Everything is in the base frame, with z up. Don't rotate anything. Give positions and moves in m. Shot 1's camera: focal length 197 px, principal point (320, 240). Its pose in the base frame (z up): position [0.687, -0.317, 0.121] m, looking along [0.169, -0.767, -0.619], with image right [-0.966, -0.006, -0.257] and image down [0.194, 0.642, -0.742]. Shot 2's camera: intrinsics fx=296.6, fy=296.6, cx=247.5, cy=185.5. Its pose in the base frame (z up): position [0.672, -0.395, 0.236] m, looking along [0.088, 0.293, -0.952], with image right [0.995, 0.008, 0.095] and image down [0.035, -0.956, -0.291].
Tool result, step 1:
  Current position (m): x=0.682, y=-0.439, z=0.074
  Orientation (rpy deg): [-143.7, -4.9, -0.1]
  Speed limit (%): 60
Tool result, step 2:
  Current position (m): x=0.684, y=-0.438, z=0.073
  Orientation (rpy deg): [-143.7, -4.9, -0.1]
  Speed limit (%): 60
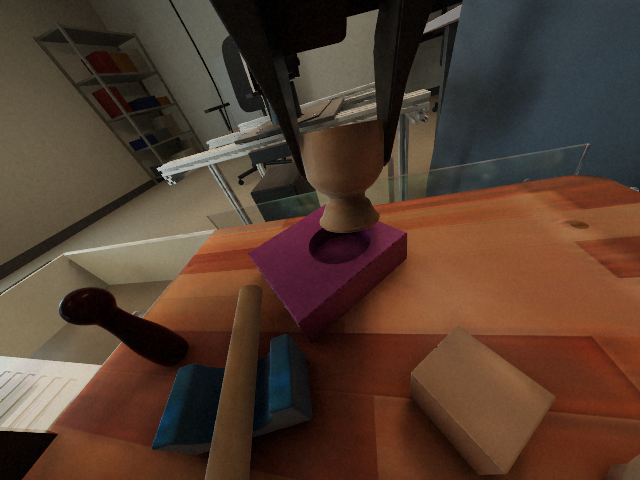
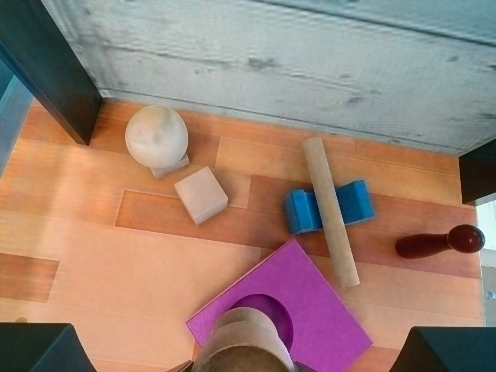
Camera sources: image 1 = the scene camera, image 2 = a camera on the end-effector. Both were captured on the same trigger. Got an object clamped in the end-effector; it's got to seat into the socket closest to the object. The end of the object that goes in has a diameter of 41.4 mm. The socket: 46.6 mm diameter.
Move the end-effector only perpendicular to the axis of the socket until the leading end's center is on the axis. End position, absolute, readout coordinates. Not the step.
x=0.694, y=-0.435, z=0.073
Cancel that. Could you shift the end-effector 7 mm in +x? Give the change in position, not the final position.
x=0.007, y=0.000, z=0.000
